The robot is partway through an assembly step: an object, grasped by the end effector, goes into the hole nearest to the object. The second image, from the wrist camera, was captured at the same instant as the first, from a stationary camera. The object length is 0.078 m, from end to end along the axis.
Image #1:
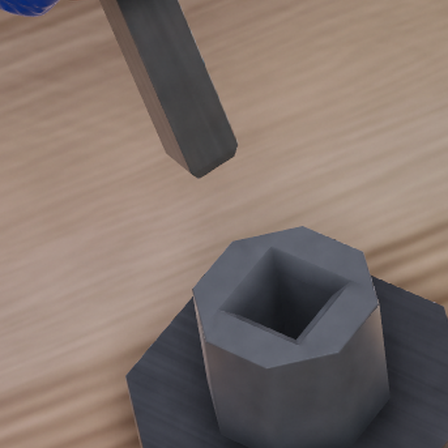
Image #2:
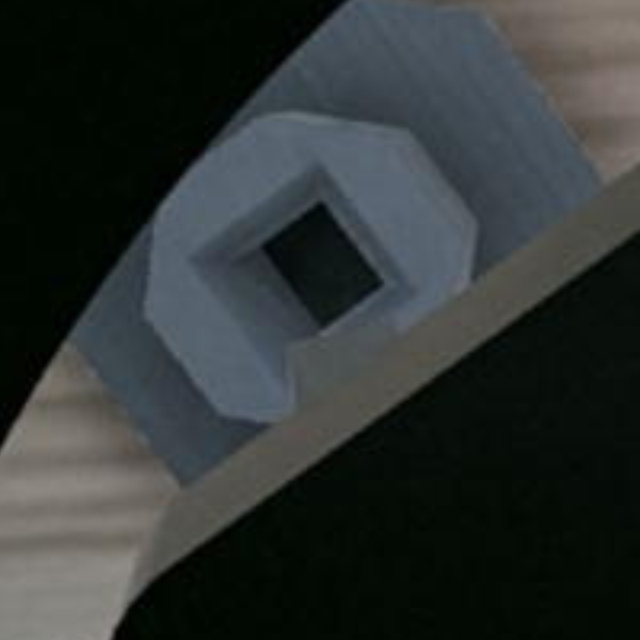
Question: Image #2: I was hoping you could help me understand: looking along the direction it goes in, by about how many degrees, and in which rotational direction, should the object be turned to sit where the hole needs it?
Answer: 23° counterclockwise
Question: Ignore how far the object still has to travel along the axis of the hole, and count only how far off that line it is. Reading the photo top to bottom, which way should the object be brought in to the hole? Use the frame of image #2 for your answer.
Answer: Toward the top
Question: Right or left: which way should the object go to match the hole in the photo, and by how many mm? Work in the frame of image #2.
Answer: Left, 7 mm
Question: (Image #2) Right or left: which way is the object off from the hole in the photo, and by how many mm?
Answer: Right, 7 mm
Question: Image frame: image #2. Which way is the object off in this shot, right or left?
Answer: It's off to the right.
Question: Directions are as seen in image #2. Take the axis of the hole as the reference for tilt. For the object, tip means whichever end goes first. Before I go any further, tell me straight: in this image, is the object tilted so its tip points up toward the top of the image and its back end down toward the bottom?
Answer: Yes
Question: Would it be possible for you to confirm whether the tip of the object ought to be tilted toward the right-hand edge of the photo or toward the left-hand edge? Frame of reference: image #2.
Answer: It ought to be tilted toward the right-hand edge.
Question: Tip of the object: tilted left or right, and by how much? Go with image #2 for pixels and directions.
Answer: Left by 9°
